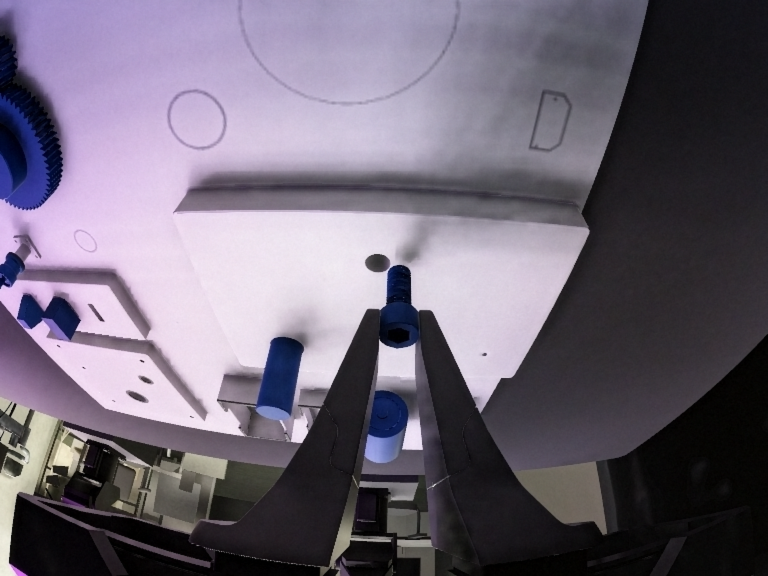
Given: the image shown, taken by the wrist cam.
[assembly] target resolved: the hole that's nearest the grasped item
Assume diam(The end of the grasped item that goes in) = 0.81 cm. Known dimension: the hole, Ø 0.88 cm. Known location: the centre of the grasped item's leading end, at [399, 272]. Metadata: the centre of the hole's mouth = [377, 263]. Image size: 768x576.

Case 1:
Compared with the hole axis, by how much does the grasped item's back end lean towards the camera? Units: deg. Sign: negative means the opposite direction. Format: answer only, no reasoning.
4
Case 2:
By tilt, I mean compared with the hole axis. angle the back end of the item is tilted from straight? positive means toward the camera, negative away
+4°
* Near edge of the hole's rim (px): [377, 254]
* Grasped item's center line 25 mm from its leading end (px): [398, 327]
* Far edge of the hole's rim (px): [377, 272]
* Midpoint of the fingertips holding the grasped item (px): [394, 317]
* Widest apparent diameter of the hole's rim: 25 px
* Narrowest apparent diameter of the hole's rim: 18 px
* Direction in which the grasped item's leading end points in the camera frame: [0.03, -0.69, 0.73]
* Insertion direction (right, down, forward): [0.03, -0.74, 0.67]
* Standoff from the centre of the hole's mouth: 4.9 mm
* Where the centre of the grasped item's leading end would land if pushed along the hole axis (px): [399, 263]
